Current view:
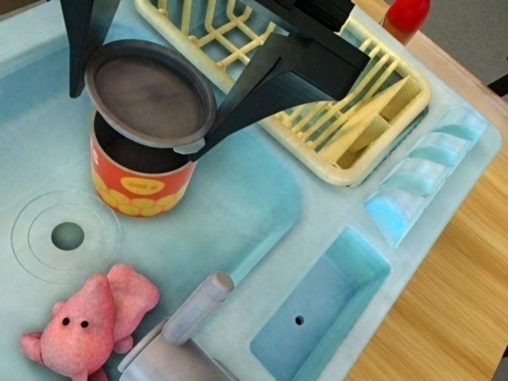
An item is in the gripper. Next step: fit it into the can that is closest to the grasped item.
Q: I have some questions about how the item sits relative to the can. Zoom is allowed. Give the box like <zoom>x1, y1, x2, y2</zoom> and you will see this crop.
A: <zoom>0, 0, 220, 220</zoom>
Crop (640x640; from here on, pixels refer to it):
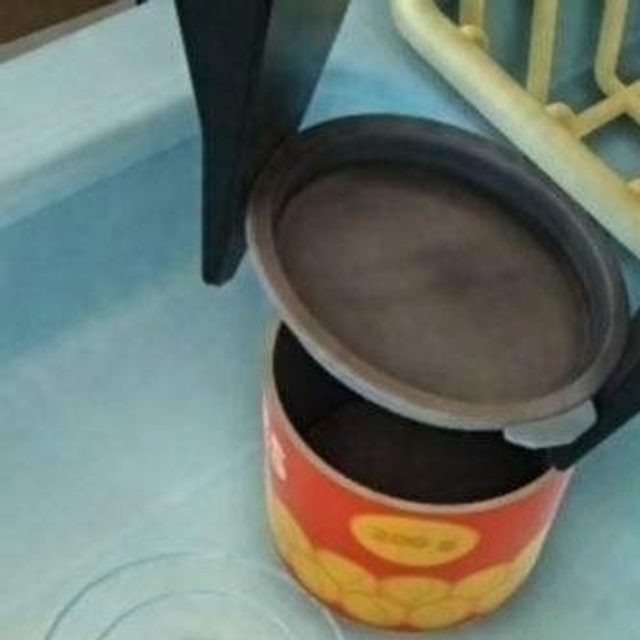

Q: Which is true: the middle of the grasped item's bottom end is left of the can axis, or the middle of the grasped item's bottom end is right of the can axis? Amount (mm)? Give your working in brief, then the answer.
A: Lower end at [436, 291], can at [435, 370]
Gap along the axis ≈ 25.8 mm
Pushed straight in, it lands at [421, 376]
Its miss has a component of 13.6 px left
Scale that way ≈ 5.44 px/mm
Offset = 13.6 / 5.44 = 2.5 mm
So: Left, 2.5 mm

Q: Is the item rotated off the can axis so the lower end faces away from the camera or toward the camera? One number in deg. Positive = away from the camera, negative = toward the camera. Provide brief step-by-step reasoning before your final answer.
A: If it were straight, the item would be seen about 39° from end-on
It's seen about 44° from end-on
Its back end leans 44 - 39 = 5° away from the camera, so its lower end points toward the camera
So: -5

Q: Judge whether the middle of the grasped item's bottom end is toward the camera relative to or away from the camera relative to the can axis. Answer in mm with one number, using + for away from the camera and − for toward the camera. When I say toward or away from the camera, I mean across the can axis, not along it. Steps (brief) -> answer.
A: Lower end at [436, 291], can at [435, 370]
Gap along the axis ≈ 25.8 mm
Pushed straight in, it lands at [421, 376]
Its miss has a component of 8.1 px toward the camera
Scale that way ≈ 4.32 px/mm
Offset = 8.1 / 4.32 = 1.9 mm
So: -1.9

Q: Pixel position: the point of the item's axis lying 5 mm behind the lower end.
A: [445, 272]

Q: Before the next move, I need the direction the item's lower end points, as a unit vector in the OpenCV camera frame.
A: [-0.46, 0.49, 0.73]

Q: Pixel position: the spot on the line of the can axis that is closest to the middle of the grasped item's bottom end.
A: [452, 286]
